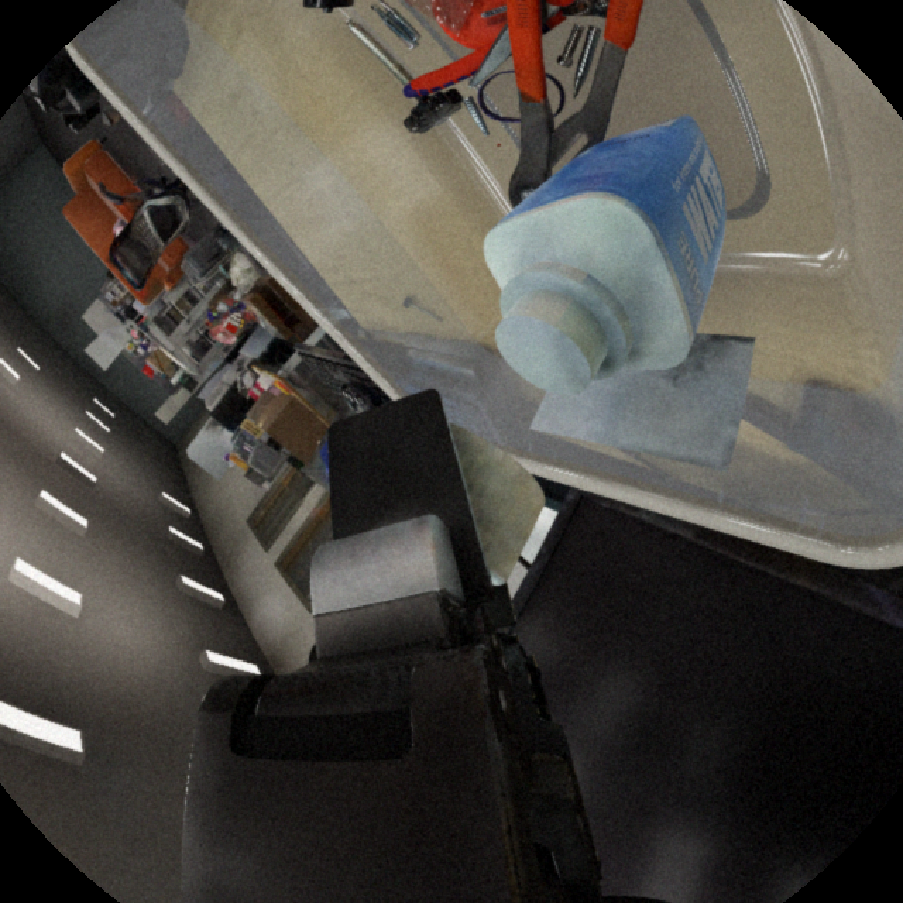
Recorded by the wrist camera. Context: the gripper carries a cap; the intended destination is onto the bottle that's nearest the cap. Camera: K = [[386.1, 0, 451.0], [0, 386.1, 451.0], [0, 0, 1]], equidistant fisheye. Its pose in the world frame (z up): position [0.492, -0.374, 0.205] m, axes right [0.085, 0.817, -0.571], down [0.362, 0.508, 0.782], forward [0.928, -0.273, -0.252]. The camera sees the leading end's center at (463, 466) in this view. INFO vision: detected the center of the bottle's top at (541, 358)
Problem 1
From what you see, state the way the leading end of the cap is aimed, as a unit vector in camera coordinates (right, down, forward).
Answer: [0.47, -0.82, 0.33]
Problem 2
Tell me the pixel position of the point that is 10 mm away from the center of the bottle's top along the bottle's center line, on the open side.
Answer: (522, 385)
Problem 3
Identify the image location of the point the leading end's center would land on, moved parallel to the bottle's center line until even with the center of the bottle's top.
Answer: (538, 360)
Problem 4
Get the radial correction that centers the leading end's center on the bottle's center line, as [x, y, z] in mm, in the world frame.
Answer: [-1.5, 0.8, 0.0]
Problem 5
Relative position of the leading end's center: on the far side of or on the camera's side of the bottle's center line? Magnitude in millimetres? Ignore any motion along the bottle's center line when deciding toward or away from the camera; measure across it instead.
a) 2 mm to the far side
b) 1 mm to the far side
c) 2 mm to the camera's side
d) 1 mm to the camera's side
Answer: a
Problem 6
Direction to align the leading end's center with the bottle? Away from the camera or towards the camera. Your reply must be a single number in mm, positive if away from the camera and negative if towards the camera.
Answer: -2
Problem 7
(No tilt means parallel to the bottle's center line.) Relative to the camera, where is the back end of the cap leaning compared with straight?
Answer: Toward the camera
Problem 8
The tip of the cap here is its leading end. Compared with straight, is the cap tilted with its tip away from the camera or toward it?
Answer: It's tilted with its tip away from the camera.
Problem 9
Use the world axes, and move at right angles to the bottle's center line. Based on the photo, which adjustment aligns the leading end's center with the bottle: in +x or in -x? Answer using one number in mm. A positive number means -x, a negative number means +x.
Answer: 2
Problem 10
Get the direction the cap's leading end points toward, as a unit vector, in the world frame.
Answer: [0.05, -0.13, -0.99]
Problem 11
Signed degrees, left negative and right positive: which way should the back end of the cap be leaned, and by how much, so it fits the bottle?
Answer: -6°
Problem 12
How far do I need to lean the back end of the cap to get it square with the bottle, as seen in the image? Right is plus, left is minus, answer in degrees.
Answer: -6°
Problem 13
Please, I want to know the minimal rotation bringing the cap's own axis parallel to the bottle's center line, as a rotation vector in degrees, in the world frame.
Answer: [7, 3, 0]
